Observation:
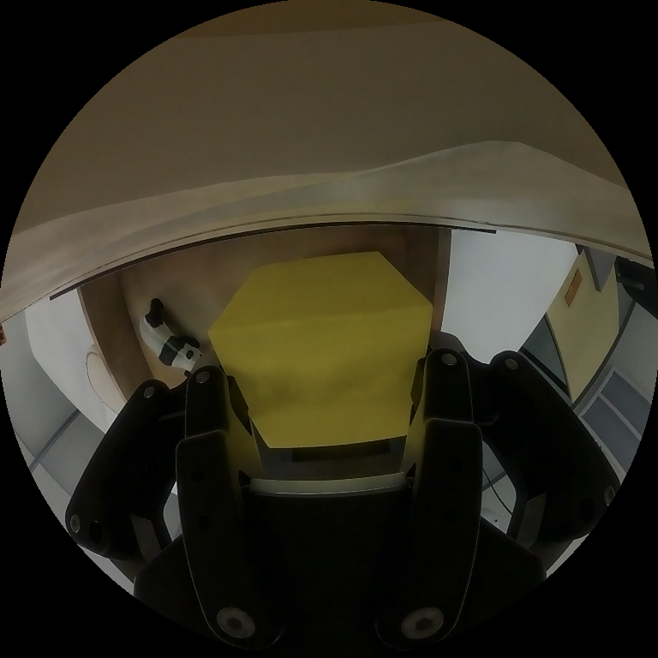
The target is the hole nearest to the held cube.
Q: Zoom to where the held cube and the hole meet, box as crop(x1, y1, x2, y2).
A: crop(180, 240, 450, 510)
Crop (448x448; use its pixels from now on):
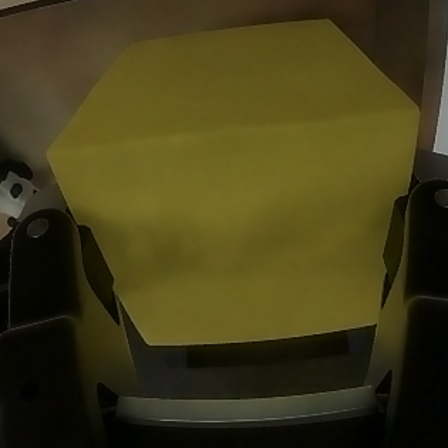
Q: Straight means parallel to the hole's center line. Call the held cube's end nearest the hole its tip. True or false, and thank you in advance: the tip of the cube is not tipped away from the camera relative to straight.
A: True
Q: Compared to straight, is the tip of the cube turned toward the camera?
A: Yes
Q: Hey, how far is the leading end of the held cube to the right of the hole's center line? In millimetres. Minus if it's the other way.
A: -0.5
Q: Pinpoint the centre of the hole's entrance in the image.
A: (258, 270)
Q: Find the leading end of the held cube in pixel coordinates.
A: (255, 255)
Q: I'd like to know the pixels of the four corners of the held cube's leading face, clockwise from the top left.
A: (171, 200), (331, 183), (377, 326), (146, 348)
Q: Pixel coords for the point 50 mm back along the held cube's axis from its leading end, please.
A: (233, 104)
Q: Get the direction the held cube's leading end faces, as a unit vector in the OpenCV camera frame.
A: [0.11, 0.84, 0.53]
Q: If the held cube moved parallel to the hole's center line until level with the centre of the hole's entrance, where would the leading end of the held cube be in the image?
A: (257, 270)
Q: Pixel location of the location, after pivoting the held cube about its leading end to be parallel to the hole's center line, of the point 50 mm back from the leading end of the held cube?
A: (240, 144)
